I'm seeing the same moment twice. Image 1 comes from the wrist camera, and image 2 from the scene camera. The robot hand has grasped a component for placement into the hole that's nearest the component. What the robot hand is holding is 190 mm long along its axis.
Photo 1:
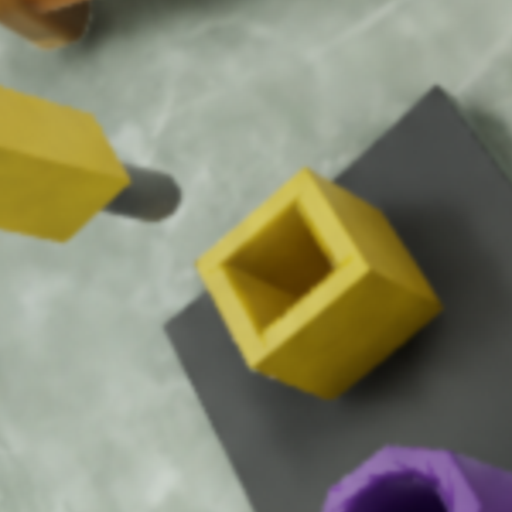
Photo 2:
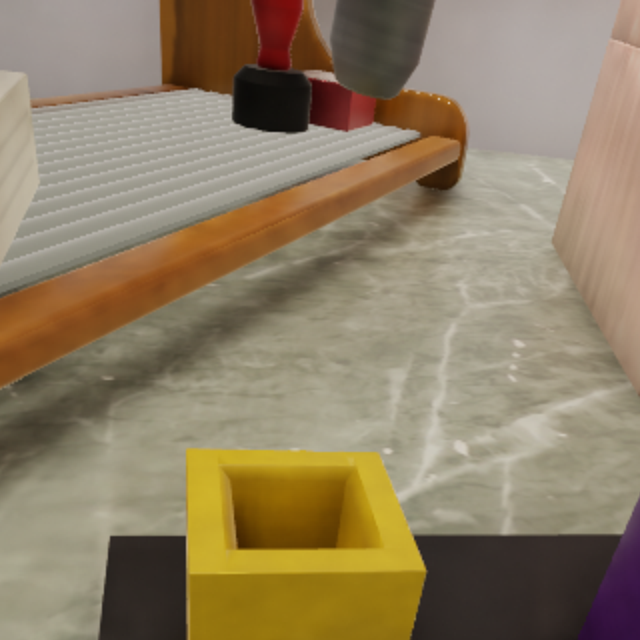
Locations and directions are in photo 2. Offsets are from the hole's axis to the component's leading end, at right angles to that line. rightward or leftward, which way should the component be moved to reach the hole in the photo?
leftward
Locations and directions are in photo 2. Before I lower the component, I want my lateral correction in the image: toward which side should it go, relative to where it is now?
The left.
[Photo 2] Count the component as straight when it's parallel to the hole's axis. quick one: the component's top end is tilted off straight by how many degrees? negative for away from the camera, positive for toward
+6°
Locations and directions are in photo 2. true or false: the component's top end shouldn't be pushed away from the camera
false
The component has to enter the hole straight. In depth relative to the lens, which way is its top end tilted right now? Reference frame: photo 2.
Toward the lens
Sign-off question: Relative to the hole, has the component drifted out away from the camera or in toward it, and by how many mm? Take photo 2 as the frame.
Out away from the camera, 3.3 mm
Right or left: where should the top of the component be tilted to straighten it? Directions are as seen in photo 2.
left
